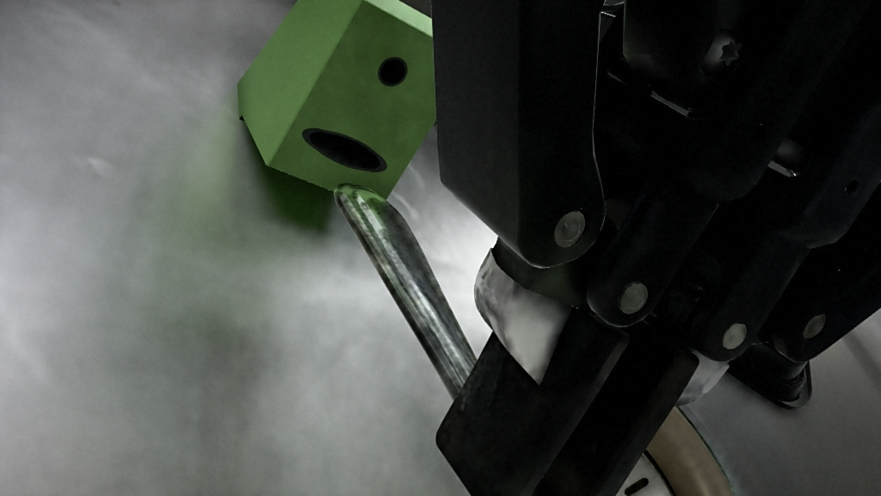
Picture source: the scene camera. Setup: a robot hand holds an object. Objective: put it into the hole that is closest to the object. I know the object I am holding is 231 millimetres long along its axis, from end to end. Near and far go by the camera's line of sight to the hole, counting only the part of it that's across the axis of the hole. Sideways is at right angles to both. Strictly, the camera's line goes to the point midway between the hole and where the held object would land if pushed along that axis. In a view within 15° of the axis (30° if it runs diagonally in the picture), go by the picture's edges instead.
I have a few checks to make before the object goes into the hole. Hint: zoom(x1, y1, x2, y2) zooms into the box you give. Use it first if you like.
zoom(190, 130, 530, 470)
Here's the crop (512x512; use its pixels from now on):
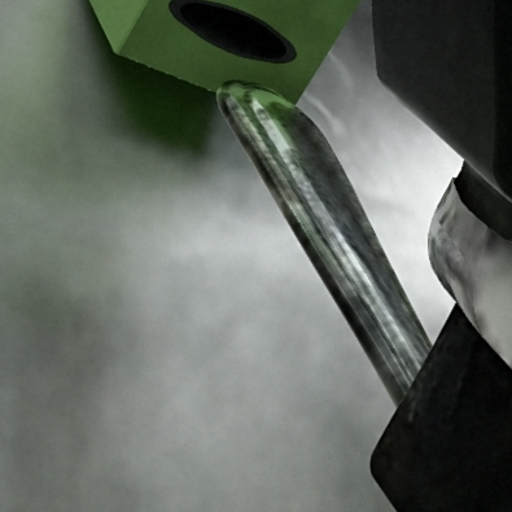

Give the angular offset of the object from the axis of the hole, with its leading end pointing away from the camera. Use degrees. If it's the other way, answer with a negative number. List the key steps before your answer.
Leading end at [256, 88]
50 mm back along its center line: [353, 267]
If it were straight, that would be at [358, 252]
The difference has a component of 10.3 px away from the camera
At about 5.03 px/mm, that's 10.3 / 5.03 = 2.0 mm
Its back end leans asin(2.0 / 50) = 2° that way, so its leading end points towards the camera
Answer: -2

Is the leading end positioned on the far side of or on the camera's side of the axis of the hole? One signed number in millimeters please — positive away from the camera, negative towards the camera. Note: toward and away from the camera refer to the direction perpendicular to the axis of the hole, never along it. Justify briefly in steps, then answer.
Leading end at [256, 88], hole at [234, 31]
Gap along the axis ≈ 15.9 mm
Pushed straight in, it lands at [230, 47]
Its miss has a component of 11.0 px away from the camera
Scale that way ≈ 4.69 px/mm
Offset = 11.0 / 4.69 = 2.3 mm
Answer: 2.3

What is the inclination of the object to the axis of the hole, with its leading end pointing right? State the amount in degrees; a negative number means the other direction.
2
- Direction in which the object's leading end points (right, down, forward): [-0.35, -0.57, 0.74]
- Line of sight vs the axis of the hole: 32°
